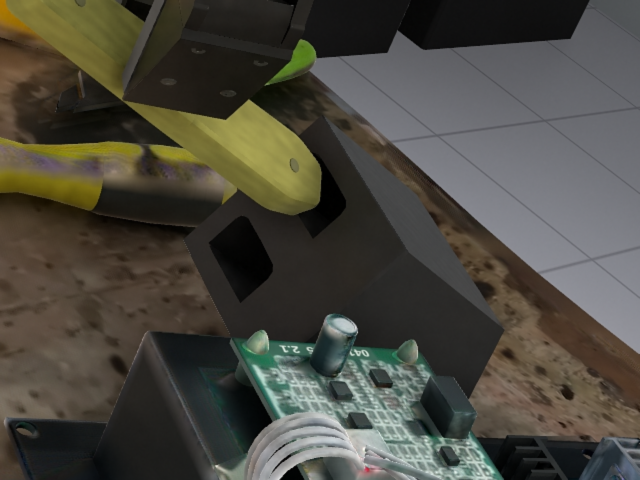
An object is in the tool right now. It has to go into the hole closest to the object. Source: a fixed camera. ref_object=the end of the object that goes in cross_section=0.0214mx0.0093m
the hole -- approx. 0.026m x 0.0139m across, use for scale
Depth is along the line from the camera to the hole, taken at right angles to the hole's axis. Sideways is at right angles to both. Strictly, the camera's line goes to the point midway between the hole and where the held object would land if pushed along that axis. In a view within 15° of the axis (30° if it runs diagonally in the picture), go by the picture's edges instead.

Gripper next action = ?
Twist the object 29° counterclockwise, as seen from its tail end. Then guide it straight in.
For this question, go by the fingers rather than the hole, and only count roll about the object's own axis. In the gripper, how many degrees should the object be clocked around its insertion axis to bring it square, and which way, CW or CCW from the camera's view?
15° CCW
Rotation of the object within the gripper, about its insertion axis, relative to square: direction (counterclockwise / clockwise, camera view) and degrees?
clockwise, 15°
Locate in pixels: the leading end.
(310, 191)
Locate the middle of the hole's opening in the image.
(313, 192)
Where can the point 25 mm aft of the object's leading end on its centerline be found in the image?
(251, 147)
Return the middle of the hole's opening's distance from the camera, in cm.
49.6 cm
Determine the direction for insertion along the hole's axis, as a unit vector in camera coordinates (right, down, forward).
[0.58, 0.44, 0.69]
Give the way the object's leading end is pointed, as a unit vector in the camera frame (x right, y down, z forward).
[0.60, 0.43, 0.67]
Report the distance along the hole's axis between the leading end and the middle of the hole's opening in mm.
1.2 mm
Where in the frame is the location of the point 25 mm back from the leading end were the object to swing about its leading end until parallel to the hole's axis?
(254, 146)
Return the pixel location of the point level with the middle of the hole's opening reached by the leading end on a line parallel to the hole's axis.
(313, 193)
